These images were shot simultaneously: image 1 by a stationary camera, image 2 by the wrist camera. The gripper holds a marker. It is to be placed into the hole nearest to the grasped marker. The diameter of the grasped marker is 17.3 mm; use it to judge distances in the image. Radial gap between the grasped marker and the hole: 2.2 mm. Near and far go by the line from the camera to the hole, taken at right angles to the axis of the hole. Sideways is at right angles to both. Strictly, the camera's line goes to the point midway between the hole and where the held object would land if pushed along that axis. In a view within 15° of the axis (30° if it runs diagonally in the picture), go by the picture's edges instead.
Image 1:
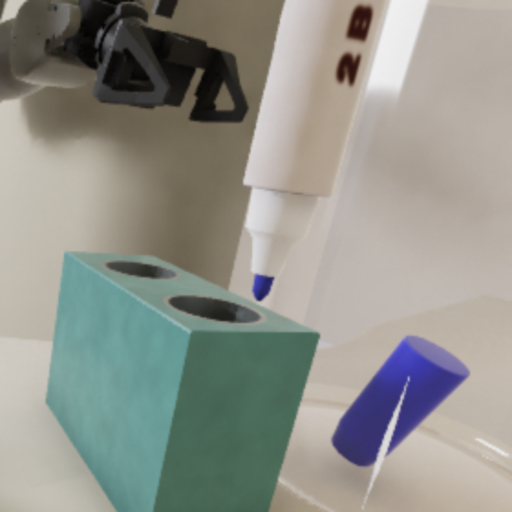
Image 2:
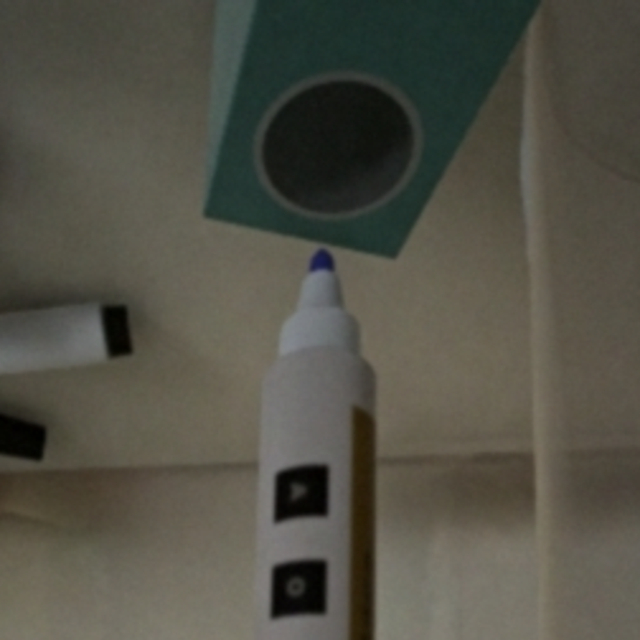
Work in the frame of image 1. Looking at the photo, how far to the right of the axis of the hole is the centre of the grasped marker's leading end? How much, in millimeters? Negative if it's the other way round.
9.1
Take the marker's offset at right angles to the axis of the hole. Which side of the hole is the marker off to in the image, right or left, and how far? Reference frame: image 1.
Right, 9.1 mm
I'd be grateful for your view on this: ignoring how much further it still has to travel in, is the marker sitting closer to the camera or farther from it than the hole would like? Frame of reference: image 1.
closer
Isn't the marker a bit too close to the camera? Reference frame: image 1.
Yes
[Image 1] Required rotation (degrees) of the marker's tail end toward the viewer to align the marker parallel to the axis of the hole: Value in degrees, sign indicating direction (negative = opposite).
0
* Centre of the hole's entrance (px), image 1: (213, 308)
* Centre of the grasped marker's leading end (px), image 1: (258, 300)
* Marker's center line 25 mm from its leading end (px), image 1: (288, 182)
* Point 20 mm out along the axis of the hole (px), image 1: (232, 224)
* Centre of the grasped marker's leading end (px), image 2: (322, 250)
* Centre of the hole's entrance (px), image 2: (336, 152)
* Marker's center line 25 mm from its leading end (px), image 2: (319, 392)
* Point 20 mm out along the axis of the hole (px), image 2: (333, 272)
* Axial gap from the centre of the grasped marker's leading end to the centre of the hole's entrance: 5.6 mm
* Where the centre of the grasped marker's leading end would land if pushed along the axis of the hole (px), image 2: (323, 220)
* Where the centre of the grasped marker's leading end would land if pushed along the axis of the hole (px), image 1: (252, 324)
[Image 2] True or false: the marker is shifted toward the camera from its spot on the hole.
False
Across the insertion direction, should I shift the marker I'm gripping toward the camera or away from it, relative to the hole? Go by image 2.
I should shift it toward the camera.
